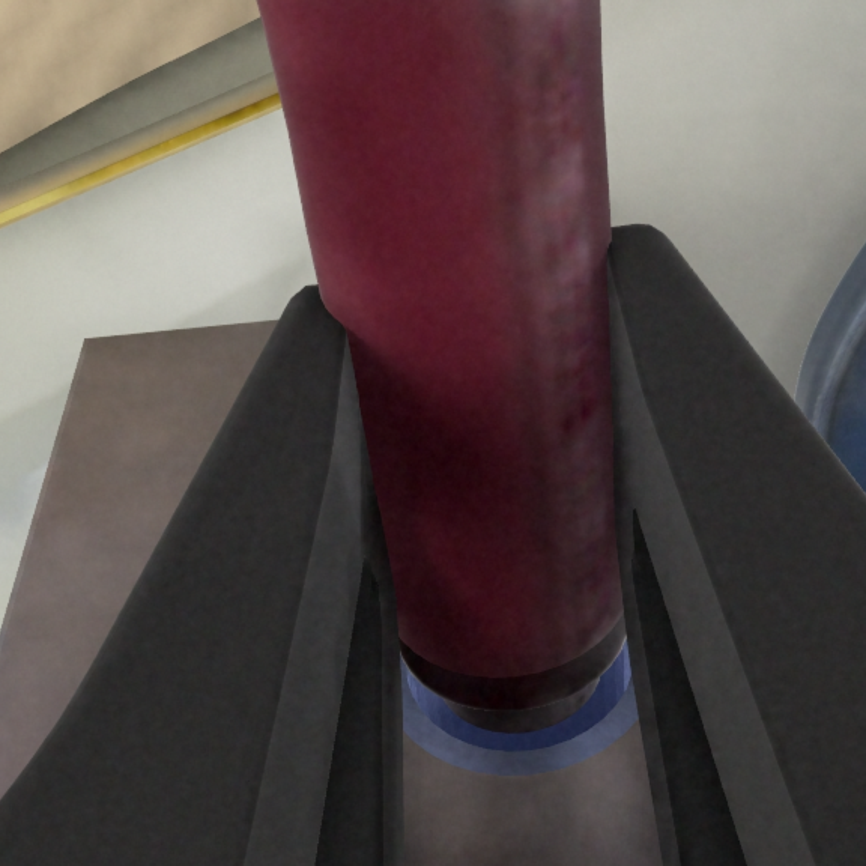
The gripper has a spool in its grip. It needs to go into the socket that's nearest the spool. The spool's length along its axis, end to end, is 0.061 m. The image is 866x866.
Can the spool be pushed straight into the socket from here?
Not yet. Swing the spool's rear end 3° toward the viewer, pivoting on its leading end. Shift the spool 5.4 mm away from the viewer. Then guide it straight in.
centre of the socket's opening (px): [520, 653]
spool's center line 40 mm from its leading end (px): [453, 156]
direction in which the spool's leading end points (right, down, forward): [0.07, 0.77, 0.63]
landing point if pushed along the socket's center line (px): [524, 712]
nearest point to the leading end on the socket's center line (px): [514, 608]
